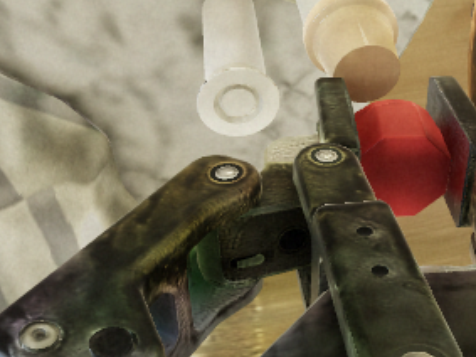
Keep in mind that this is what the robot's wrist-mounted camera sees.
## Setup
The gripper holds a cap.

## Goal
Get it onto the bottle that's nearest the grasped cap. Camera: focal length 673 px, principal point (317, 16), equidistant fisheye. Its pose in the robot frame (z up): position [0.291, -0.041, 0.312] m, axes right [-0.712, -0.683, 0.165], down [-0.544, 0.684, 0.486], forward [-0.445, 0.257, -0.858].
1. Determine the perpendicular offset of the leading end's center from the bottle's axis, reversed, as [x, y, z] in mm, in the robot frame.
[7.0, -4.5, 0.0]
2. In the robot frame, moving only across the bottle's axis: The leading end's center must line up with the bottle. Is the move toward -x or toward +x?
+x
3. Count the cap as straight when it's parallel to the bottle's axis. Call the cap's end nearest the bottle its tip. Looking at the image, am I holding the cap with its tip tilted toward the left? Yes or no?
No
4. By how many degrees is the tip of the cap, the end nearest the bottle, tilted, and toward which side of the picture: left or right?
3° to the right
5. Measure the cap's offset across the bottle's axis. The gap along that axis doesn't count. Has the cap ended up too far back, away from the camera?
Yes
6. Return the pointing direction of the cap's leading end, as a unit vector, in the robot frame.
[-0.12, -0.01, -0.99]
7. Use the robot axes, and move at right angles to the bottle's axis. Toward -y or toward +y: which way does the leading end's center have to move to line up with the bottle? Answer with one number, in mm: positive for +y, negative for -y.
-5
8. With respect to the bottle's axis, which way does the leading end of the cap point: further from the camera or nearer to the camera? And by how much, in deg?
further, 6°
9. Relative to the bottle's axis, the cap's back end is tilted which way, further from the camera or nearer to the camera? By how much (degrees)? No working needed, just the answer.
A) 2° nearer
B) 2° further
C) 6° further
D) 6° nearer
D
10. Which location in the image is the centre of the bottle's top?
(367, 75)
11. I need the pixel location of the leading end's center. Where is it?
(388, 140)
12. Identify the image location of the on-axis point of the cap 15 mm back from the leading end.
(399, 179)
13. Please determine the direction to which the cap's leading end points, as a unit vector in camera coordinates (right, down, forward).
[-0.08, -0.43, 0.90]
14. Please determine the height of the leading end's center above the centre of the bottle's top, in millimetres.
17 mm
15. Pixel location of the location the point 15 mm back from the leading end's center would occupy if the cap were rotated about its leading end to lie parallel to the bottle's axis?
(405, 182)
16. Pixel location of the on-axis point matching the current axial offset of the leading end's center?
(383, 114)
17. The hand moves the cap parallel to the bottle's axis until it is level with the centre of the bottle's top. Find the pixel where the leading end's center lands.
(373, 100)
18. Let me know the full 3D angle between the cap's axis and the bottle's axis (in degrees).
7°
